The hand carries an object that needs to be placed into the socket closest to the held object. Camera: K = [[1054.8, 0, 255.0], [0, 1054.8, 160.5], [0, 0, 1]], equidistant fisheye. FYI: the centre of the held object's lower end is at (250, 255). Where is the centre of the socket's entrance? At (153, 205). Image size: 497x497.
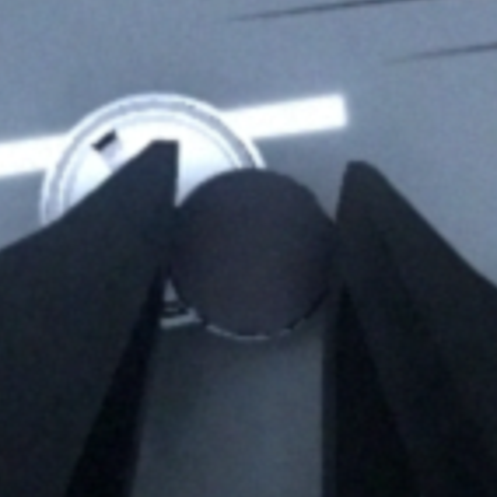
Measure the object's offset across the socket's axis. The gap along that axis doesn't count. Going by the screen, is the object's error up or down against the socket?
The error is down on the screen.

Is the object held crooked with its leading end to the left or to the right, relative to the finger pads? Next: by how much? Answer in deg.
Unclear from this view: somewhere between 21 degrees left and 9 degrees right. I'd look again from closer, or from another side.

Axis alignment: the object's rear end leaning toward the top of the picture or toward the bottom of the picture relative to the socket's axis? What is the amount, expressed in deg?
Unclear from this view: probably between 22 degrees up and 9 degrees down. I'd look again from closer, or from another side.
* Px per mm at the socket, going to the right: 8.3
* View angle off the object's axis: 12 degrees
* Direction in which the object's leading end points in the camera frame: [-0.06, 0.29, 0.96]

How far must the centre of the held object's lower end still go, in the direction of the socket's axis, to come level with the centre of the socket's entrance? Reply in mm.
Can't tell exactly from nearly end-on: probably 0 to 6 mm. A side view would help.
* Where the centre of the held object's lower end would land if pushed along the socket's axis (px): (249, 256)
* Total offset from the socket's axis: 13.1 mm
